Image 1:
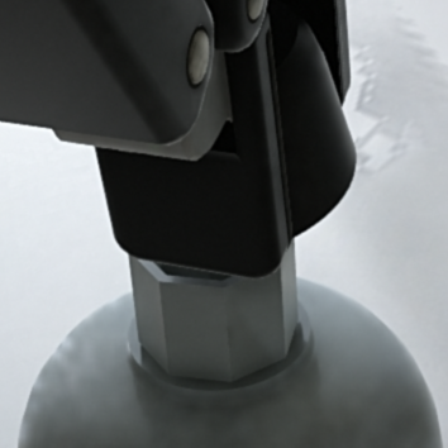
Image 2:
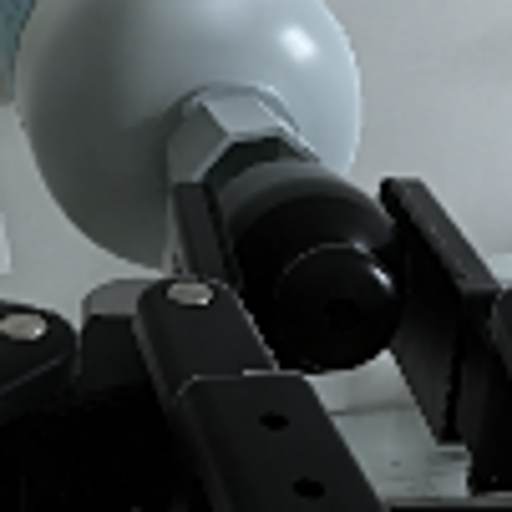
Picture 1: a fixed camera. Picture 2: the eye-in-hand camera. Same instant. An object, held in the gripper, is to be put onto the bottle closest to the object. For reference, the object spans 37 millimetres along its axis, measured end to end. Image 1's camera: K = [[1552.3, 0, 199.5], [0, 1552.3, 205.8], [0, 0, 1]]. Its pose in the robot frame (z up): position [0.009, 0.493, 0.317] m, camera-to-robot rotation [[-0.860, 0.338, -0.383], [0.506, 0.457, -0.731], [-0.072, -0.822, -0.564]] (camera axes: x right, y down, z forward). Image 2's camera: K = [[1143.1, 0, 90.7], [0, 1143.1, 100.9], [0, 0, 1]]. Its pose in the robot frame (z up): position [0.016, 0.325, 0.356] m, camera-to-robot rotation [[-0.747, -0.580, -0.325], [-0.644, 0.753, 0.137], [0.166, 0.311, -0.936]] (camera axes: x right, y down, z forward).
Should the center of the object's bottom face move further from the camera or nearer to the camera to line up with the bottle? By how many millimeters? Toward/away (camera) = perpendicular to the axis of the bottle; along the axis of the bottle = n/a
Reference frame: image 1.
0.3 mm nearer

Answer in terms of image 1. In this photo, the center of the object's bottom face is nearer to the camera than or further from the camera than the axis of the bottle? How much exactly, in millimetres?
0.3 mm further

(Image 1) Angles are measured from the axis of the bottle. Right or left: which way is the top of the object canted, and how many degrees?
Left, 15 degrees

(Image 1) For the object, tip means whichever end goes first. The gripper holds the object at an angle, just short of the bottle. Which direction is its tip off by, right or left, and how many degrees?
Right, 15 degrees

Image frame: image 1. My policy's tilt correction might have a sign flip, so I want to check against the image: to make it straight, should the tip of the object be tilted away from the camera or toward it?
The tip should be tilted toward the camera.

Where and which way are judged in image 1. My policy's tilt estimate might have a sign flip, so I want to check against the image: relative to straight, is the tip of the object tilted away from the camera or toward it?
The tip is tilted away from the camera.

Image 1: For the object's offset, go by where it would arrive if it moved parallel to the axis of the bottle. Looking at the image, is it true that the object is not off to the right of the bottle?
No

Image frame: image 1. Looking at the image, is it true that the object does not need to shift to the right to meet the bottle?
Yes
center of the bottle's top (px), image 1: [210, 237]
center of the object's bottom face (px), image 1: [258, 187]
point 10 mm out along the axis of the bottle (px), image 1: [205, 175]
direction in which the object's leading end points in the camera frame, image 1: [0.33, 0.74, 0.59]
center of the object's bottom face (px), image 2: [285, 247]
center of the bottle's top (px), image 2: [257, 192]
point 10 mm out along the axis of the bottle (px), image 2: [277, 218]
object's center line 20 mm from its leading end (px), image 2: [313, 280]
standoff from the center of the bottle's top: 7.3 mm
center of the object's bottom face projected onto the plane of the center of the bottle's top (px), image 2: [270, 227]
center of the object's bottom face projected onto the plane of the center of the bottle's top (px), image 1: [260, 232]

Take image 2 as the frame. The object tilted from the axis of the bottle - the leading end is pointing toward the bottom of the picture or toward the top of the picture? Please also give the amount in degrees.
13 deg down

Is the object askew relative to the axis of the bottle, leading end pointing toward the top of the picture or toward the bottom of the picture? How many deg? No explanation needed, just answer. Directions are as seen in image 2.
13 deg down
